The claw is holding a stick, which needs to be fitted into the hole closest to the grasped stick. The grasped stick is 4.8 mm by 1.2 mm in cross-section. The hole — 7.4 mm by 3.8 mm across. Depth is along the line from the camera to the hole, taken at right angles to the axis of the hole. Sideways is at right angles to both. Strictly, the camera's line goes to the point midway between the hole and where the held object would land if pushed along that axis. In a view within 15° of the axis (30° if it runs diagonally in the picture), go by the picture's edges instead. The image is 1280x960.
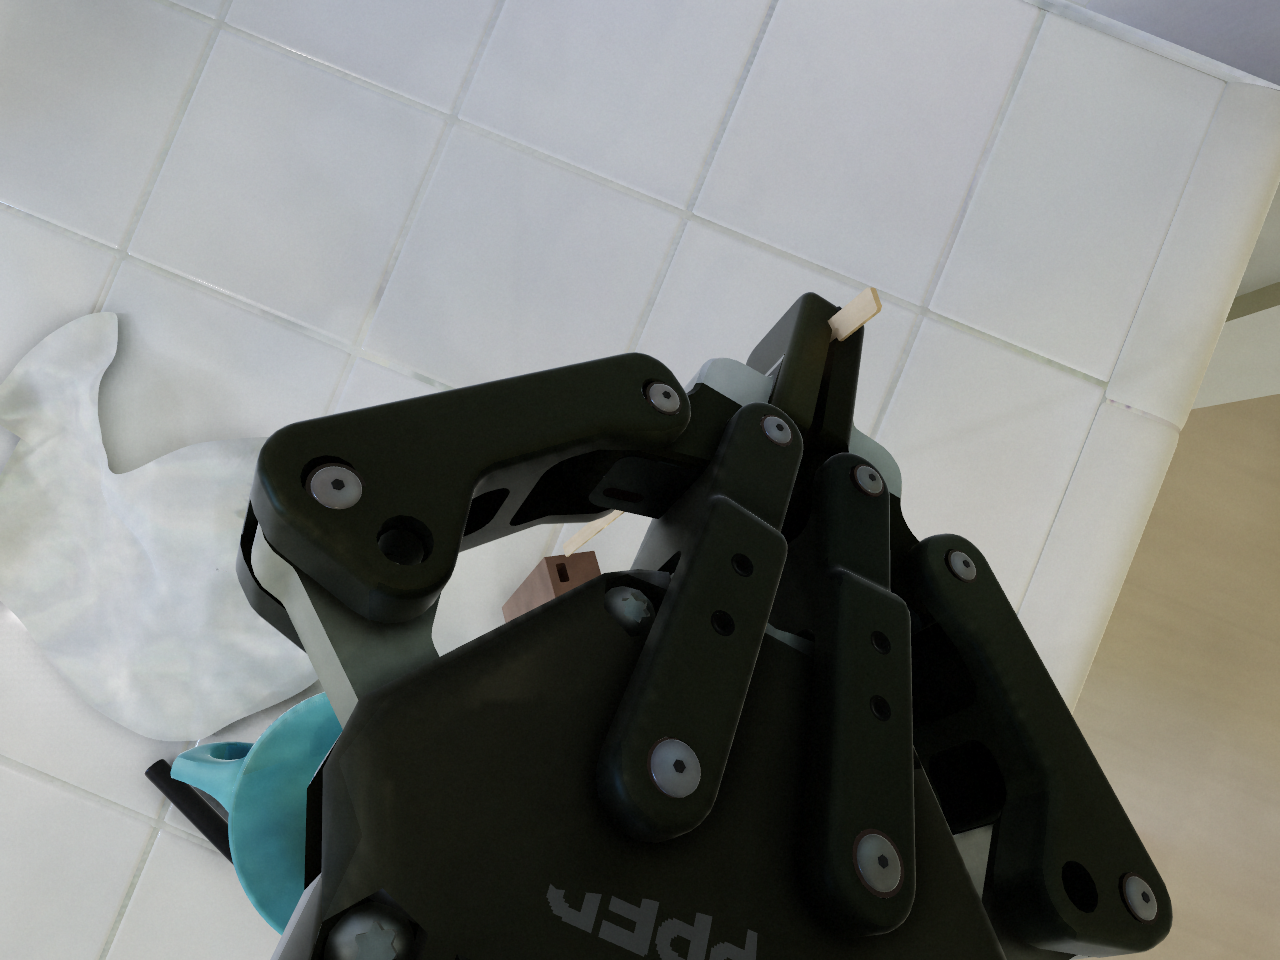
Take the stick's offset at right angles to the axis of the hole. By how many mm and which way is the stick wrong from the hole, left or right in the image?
4.5 mm left
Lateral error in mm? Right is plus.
-4.5 mm
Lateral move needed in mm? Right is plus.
4.5 mm
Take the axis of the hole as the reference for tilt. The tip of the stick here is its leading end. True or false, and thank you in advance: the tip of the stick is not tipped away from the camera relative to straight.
False
